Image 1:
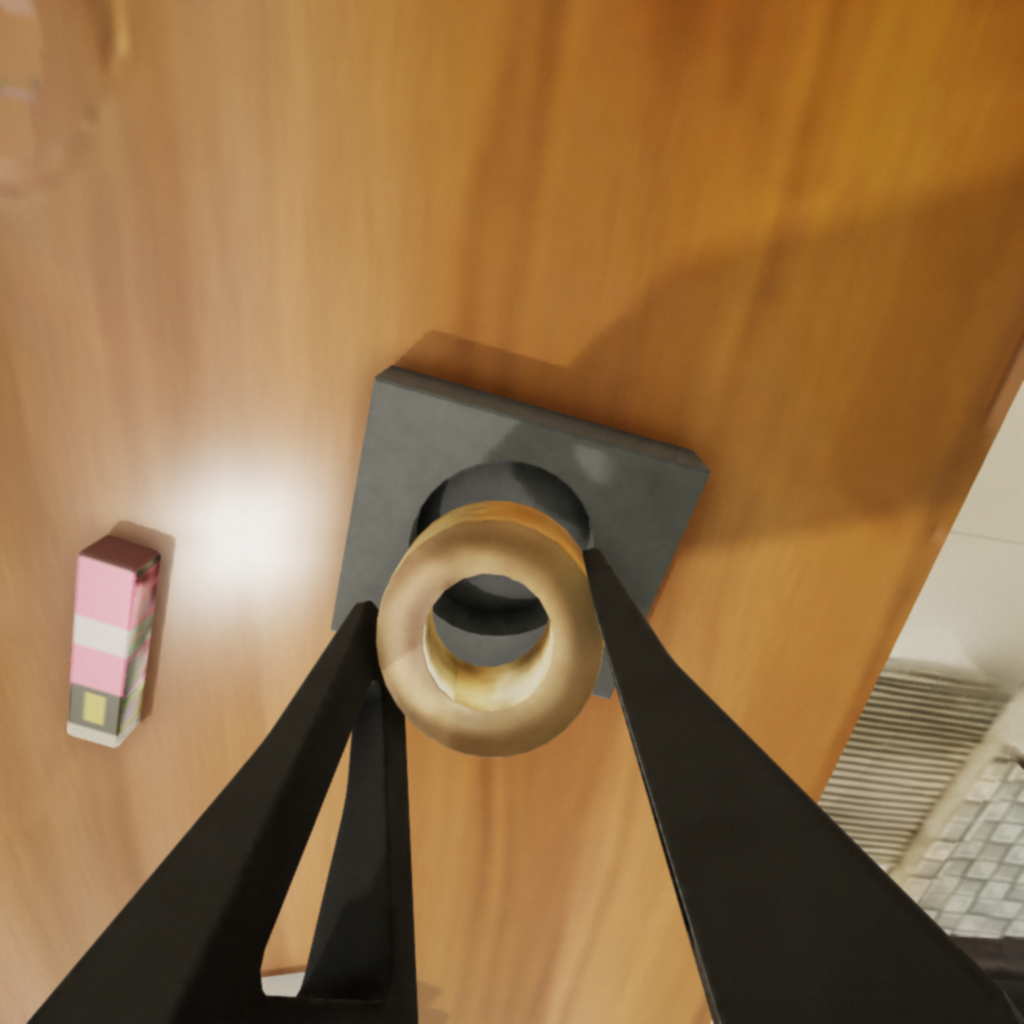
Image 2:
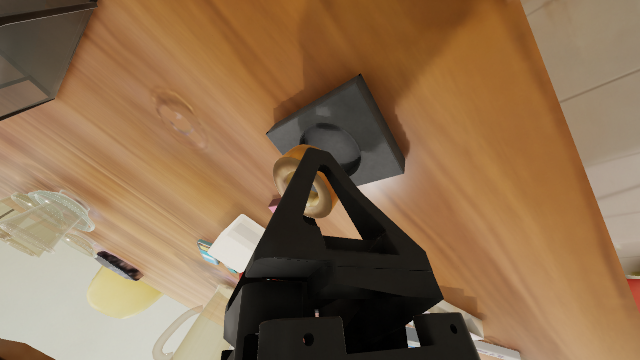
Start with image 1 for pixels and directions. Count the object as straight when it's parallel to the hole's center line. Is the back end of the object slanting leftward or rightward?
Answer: It slants leftward.

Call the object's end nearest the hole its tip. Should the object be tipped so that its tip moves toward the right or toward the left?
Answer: Its tip should move toward the left.

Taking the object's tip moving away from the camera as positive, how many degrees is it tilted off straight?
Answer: 11.4°

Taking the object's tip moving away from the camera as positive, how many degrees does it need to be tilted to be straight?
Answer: -11.4°

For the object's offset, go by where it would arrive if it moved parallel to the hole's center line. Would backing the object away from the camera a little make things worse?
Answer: No

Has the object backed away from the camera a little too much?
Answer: No

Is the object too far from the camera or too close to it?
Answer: Too close to the camera, by 2.7 mm.
